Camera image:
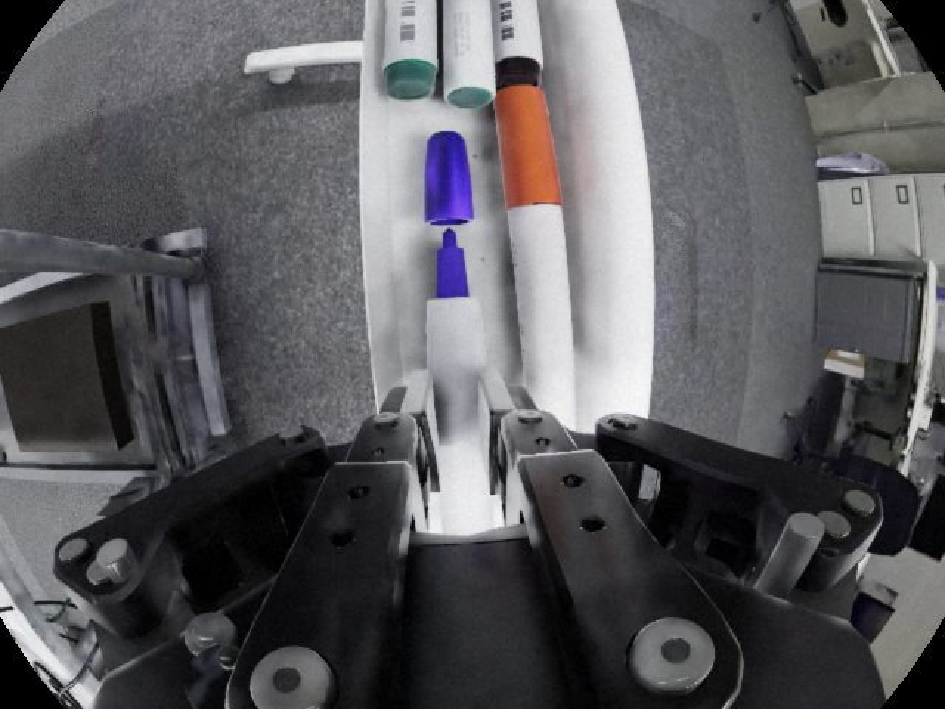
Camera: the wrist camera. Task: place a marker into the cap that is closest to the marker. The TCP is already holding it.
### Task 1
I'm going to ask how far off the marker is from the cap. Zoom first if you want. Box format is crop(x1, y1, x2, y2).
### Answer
crop(370, 190, 520, 340)
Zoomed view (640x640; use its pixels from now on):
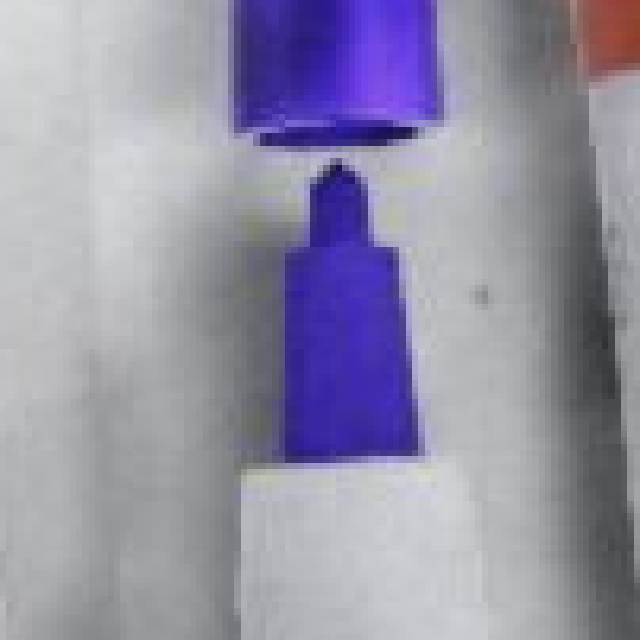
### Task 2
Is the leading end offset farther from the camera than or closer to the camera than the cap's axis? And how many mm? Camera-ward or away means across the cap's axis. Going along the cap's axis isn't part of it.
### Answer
Hard to tell from this view: probably between 10.0 mm closer and 3.0 mm farther. I'd look again from closer, or from another side.
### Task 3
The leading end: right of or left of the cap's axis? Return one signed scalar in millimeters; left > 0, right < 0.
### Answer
0.2
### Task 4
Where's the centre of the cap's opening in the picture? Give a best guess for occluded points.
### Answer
[337, 135]
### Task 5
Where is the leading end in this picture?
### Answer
[336, 158]
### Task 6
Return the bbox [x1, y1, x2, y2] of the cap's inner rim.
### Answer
[254, 121, 421, 148]
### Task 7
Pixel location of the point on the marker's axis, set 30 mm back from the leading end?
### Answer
[360, 580]
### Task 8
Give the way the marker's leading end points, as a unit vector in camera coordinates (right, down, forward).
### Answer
[-0.06, -0.99, -0.10]
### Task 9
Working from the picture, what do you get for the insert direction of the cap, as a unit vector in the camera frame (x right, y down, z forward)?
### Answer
[-0.05, -0.98, -0.20]
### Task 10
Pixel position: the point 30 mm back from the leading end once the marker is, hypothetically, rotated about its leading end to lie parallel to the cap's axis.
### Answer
[358, 577]
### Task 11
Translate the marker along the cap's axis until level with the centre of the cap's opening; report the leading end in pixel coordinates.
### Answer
[335, 136]
